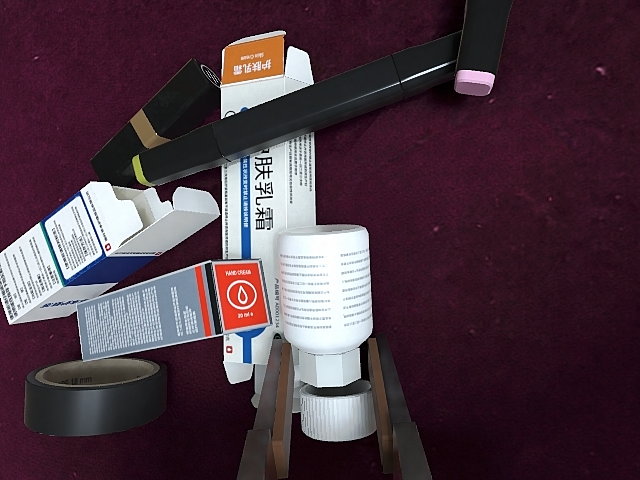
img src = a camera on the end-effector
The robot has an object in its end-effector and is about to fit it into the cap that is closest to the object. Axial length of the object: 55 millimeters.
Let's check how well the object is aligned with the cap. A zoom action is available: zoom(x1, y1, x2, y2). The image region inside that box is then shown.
zoom(180, 150, 470, 440)
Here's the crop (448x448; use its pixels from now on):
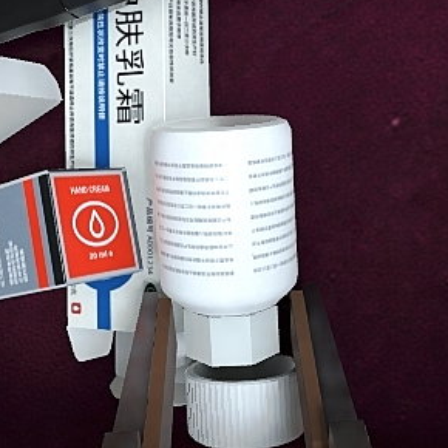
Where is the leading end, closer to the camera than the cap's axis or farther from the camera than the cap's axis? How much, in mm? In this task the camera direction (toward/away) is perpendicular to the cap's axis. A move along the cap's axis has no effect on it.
closer, 2 mm
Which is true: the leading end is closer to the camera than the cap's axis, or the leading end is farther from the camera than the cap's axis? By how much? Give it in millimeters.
closer, 2 mm
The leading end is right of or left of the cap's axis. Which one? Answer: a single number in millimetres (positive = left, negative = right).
+2
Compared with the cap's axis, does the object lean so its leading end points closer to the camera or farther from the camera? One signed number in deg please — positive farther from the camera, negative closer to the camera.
+9
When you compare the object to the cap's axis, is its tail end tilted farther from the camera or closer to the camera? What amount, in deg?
closer, 9 degrees
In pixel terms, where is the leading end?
[232, 346]
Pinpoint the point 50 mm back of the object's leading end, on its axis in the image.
[221, 143]
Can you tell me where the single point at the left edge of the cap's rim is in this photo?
[192, 369]
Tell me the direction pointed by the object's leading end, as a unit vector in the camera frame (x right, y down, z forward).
[0.06, 0.99, 0.11]
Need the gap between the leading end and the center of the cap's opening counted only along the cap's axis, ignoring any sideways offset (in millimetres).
5 mm
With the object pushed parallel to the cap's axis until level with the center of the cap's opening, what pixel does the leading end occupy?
[234, 369]
